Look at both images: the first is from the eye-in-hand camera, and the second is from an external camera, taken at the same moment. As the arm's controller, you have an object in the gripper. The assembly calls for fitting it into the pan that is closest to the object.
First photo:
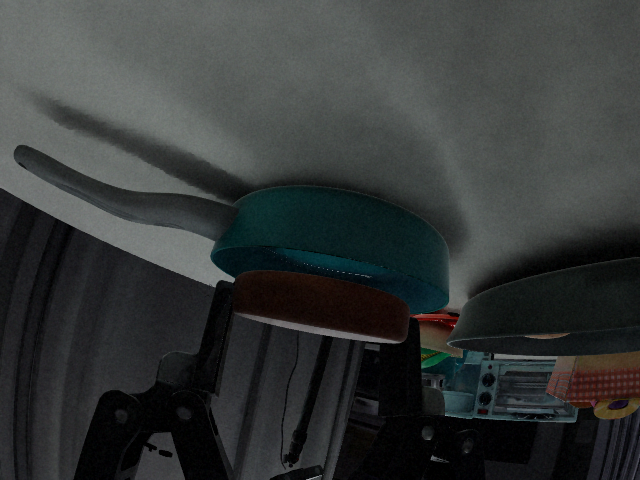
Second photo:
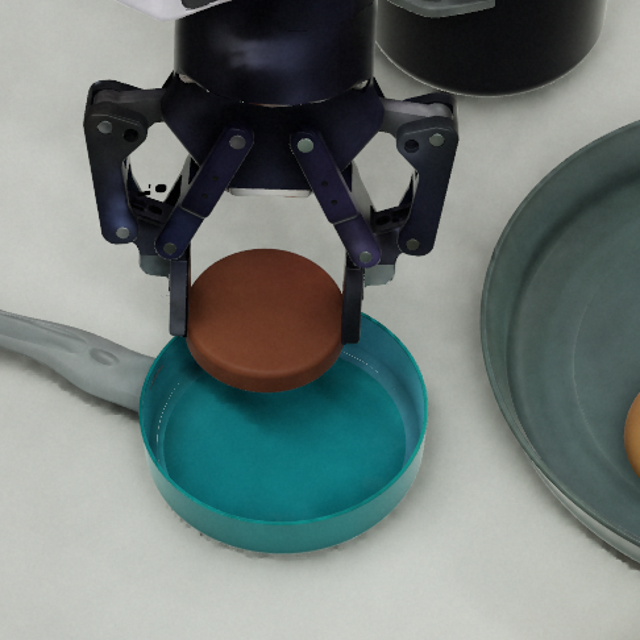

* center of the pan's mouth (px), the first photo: [326, 290]
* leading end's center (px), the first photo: [324, 294]
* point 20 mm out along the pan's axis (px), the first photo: [318, 331]
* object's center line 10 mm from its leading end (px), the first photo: [319, 321]
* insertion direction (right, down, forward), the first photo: [0.20, -0.92, 0.34]
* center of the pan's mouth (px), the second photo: [283, 406]
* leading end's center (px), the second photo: [266, 330]
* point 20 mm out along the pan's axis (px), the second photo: [282, 374]
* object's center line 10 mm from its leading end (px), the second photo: [266, 314]
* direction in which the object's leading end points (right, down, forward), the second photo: [-0.05, 0.64, 0.77]
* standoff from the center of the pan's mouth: 8 mm
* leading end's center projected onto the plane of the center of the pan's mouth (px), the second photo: [266, 342]
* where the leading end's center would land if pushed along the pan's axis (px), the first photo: [328, 274]
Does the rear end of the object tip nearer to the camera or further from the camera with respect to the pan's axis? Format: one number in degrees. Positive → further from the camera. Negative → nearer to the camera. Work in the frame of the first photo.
0
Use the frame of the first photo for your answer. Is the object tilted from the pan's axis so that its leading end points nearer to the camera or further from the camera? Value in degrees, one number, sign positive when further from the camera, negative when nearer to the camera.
0
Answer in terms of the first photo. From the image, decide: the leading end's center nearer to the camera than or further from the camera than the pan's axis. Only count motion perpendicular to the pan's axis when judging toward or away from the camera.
nearer
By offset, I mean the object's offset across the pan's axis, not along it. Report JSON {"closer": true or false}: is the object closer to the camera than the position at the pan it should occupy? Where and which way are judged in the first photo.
{"closer": true}
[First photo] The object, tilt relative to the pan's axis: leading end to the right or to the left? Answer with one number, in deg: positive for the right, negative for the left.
-1
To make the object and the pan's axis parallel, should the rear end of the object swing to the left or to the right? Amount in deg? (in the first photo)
left, 1°
